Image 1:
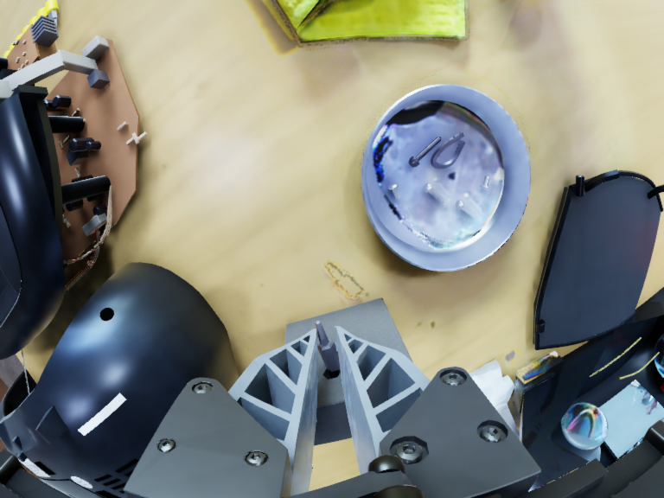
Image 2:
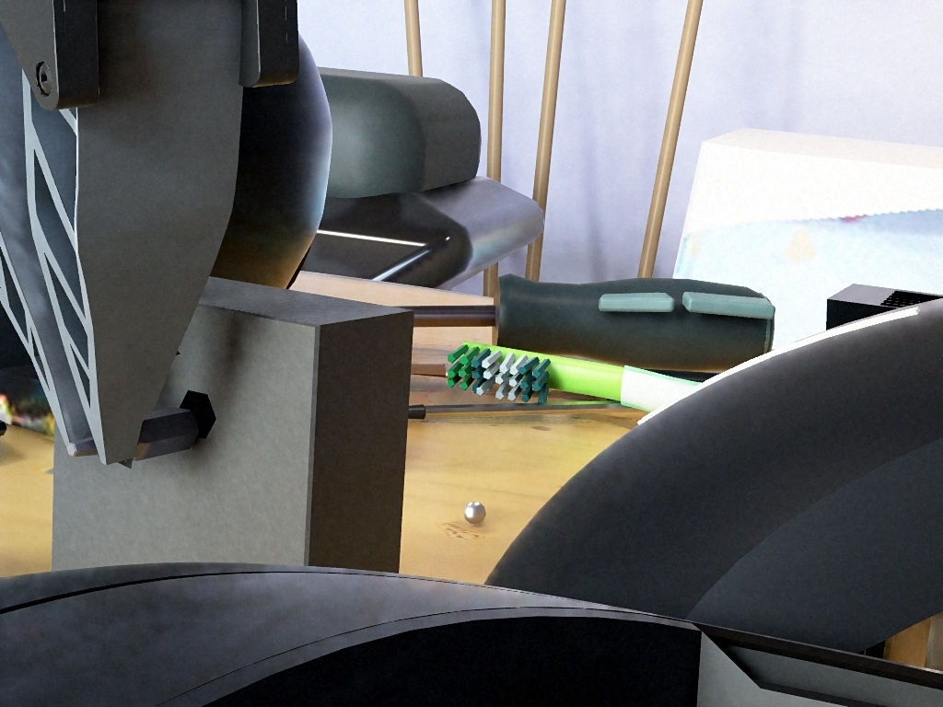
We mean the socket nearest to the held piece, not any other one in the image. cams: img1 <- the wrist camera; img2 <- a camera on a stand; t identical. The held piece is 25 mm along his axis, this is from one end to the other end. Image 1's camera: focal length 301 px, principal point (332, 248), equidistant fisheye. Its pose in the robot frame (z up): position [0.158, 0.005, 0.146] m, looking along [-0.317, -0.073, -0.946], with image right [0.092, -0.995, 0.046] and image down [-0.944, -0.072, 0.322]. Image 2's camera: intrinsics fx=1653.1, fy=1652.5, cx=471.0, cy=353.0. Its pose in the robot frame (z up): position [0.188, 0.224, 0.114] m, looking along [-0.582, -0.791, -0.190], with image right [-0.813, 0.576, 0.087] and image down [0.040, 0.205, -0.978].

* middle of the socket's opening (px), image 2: (196, 414)
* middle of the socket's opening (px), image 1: (332, 372)
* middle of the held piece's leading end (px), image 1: (335, 366)
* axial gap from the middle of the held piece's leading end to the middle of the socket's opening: 1 mm
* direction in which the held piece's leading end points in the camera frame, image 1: [0.30, 0.89, 0.33]
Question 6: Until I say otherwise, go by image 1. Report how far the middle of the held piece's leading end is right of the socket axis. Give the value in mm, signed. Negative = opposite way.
2
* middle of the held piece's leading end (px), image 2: (185, 427)
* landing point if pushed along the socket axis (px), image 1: (335, 368)
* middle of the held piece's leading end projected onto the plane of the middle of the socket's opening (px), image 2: (188, 426)
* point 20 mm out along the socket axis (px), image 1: (317, 336)
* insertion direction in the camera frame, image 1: [0.27, 0.91, 0.32]
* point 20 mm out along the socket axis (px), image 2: (104, 433)
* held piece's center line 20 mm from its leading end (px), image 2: (95, 446)
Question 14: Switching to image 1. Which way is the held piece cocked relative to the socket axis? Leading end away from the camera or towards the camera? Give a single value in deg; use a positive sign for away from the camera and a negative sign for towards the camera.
0
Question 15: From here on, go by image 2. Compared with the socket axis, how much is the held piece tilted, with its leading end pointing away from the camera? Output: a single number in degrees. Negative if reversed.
2
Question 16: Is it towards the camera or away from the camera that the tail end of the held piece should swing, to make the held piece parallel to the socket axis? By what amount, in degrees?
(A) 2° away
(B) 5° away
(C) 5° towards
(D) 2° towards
A
